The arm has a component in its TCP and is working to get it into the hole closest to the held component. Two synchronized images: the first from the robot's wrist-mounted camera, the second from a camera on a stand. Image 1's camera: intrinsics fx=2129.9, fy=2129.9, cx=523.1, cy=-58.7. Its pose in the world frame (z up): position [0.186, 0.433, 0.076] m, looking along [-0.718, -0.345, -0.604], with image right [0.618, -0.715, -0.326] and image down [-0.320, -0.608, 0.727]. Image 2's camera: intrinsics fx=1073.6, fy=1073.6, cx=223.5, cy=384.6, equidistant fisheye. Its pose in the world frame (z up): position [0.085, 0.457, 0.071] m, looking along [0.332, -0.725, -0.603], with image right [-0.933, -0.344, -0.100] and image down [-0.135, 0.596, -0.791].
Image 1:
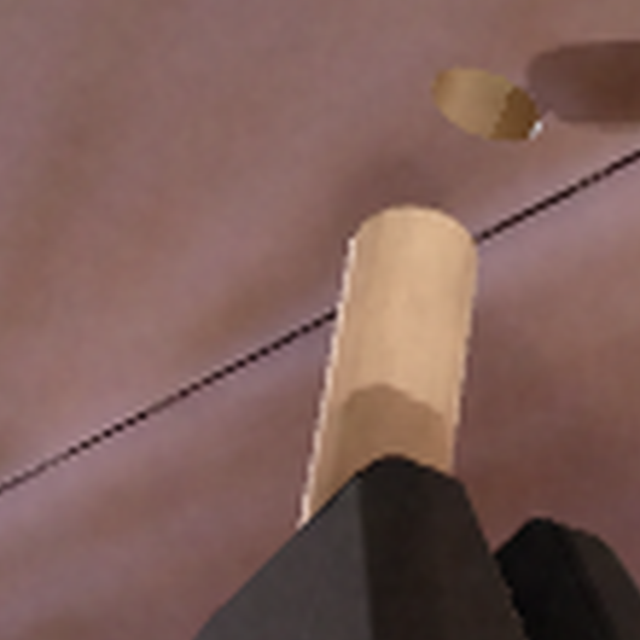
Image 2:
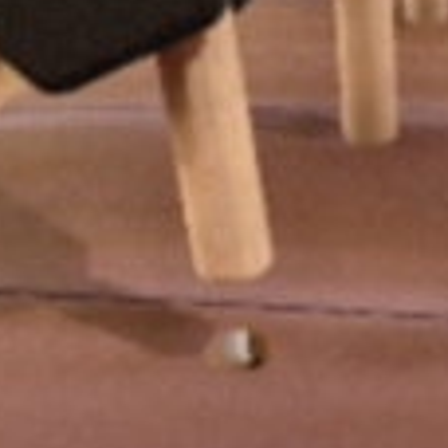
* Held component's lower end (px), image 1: (417,235)
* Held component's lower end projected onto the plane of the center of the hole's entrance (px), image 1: (474,106)
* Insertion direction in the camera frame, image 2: [0.10, 0.79, 0.60]

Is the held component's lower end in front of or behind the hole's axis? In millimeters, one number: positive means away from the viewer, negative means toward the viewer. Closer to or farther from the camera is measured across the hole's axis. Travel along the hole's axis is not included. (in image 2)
0

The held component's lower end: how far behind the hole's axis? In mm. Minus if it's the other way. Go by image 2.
0
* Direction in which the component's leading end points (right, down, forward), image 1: [0.10, -0.77, 0.63]
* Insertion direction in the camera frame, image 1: [0.33, -0.73, 0.60]

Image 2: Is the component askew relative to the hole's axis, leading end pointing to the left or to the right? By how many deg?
4 deg right

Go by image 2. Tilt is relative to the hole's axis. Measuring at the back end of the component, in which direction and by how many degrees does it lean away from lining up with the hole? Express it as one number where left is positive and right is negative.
+4°

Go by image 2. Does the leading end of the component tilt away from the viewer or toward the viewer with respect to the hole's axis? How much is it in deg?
13 deg toward

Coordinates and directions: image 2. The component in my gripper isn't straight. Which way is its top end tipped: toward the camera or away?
Away from the camera.
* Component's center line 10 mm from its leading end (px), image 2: (212,138)
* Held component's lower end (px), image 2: (236,271)
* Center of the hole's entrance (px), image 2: (238,351)
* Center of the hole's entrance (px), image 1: (485,105)
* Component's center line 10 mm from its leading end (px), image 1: (385,440)
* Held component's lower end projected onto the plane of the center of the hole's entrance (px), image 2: (245,353)

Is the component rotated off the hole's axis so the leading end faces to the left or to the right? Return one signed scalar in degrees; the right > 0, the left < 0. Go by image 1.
-13

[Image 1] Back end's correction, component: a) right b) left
b
